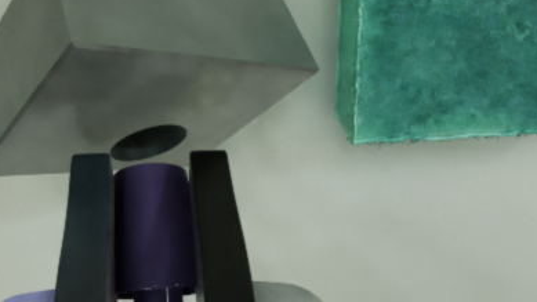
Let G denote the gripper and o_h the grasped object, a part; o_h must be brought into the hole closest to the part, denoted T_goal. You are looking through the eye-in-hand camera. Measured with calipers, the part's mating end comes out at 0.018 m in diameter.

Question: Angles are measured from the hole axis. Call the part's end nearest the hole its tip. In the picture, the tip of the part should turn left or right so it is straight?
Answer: left
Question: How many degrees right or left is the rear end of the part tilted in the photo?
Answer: 12° left.
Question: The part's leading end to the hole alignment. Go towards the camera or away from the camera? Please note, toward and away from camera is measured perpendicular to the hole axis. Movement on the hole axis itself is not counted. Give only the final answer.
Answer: away
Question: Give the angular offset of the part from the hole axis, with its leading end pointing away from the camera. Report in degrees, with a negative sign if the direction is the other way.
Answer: 0
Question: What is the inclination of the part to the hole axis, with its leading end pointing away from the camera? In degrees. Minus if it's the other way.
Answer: 0
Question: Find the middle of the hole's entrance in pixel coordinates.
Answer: (148, 143)
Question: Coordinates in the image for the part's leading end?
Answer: (149, 174)
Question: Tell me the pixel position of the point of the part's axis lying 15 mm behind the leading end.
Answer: (155, 249)
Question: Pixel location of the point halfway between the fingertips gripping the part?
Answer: (153, 188)
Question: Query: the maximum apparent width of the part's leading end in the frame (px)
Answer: 75 px
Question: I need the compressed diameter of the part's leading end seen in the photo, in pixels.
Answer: 23 px
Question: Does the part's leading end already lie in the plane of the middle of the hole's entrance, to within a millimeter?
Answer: no
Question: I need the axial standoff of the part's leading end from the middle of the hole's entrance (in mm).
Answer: 10.2 mm
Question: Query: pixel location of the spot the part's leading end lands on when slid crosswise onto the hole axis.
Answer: (161, 184)
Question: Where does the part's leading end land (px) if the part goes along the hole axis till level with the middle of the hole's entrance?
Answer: (137, 130)
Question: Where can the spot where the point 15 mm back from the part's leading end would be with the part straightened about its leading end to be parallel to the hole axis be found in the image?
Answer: (171, 246)
